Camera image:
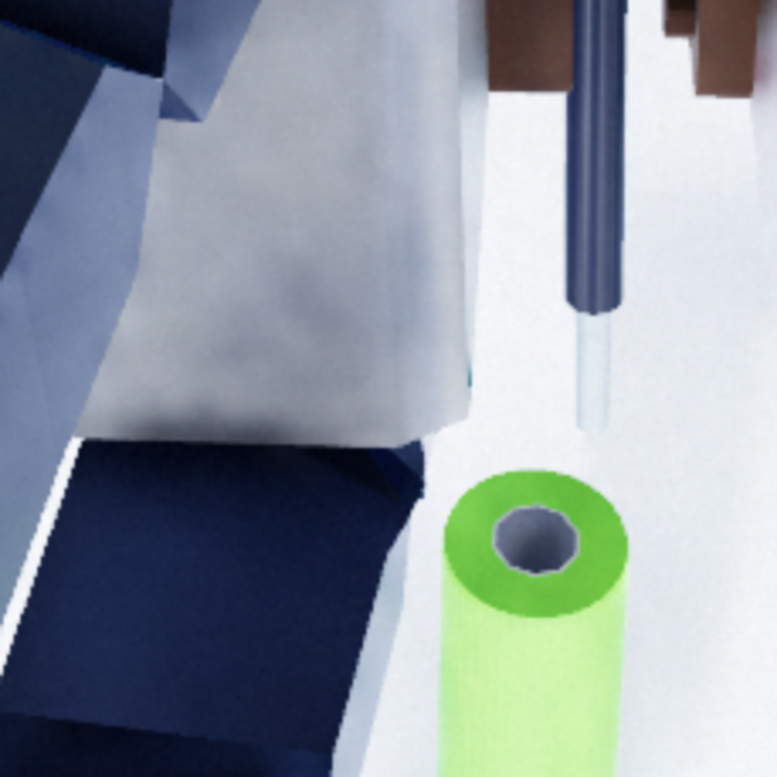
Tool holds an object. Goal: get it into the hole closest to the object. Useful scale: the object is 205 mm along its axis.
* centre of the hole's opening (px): (535, 539)
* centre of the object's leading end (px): (592, 422)
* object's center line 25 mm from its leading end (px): (595, 95)

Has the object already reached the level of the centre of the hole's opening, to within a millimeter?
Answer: no
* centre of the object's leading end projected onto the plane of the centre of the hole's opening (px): (585, 565)
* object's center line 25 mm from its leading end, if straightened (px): (607, 98)

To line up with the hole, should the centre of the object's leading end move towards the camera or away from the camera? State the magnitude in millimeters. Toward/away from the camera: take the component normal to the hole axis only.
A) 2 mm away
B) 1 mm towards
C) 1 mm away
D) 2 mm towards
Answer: A

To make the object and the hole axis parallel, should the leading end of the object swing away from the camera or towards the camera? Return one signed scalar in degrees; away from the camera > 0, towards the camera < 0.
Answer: 0.8

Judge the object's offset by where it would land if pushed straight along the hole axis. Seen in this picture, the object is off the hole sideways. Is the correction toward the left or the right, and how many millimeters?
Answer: Toward the left, 4 mm

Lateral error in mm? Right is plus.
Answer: 4 mm
